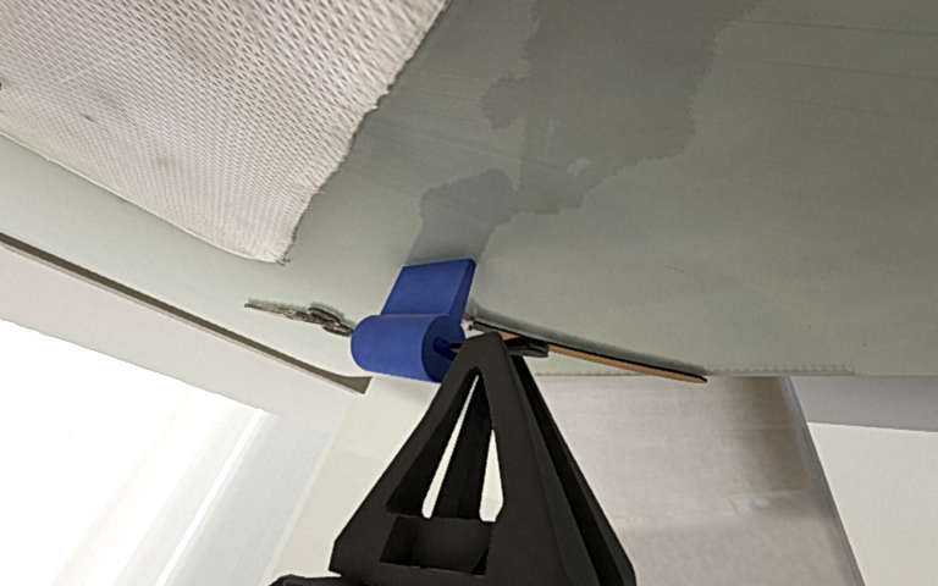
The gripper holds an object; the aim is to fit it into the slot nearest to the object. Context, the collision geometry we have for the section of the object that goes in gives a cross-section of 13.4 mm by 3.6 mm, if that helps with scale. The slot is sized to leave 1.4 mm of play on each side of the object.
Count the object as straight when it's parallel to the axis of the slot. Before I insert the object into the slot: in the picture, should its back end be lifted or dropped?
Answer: Dropped

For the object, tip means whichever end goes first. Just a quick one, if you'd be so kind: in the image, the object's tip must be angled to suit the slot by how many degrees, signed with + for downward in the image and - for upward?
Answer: -5°

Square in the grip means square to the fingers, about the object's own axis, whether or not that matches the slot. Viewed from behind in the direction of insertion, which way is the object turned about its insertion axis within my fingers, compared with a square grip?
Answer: Anticlockwise

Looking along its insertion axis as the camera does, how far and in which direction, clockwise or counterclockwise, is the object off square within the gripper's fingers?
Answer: It's 8° counterclockwise off square in the fingers.

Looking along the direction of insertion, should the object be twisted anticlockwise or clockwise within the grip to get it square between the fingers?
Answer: clockwise

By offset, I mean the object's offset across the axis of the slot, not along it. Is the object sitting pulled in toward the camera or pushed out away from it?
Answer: Pushed out away from the camera, 4.9 mm.

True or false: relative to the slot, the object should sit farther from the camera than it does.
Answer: False

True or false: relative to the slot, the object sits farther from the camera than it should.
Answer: True

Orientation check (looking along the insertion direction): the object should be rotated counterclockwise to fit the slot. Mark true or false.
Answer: False
